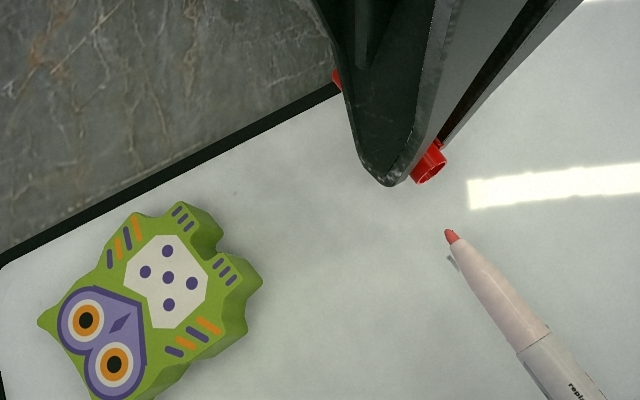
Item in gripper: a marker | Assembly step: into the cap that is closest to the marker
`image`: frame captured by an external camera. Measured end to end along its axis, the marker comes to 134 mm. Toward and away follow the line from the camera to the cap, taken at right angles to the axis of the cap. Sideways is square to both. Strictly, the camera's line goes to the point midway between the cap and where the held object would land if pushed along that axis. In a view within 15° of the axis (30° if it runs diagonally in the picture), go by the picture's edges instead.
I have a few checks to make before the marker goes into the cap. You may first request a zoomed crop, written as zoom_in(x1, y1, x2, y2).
zoom_in(320, 150, 560, 390)
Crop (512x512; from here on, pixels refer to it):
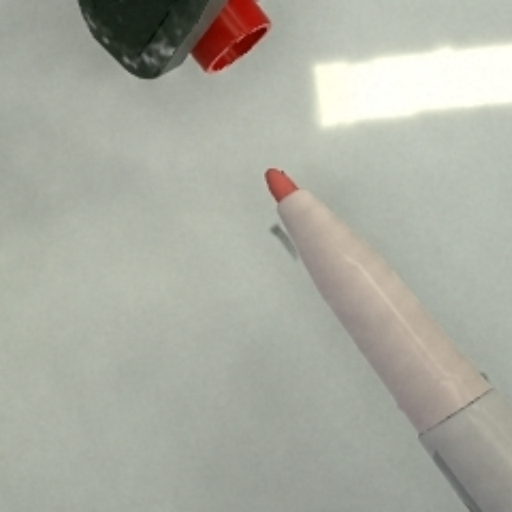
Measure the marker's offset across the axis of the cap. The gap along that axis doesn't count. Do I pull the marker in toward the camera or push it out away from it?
Push it out away from the camera, 7.1 mm.
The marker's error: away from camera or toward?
Toward the camera.
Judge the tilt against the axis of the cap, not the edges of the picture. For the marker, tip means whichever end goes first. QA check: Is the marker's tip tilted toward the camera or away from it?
The tip is tilted 8° away from the camera.
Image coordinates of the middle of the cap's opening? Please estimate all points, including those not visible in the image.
(239, 48)
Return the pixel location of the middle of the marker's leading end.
(268, 170)
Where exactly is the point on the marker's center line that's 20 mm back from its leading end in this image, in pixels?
(377, 310)
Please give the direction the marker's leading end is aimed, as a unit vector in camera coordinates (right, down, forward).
[-0.50, -0.76, 0.42]
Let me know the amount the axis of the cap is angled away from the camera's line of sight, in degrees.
78°
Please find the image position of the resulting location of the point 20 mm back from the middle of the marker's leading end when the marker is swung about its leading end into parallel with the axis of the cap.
(378, 310)
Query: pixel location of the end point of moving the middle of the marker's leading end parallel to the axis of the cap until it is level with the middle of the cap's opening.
(191, 71)
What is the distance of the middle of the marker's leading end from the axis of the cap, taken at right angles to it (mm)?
9.6 mm
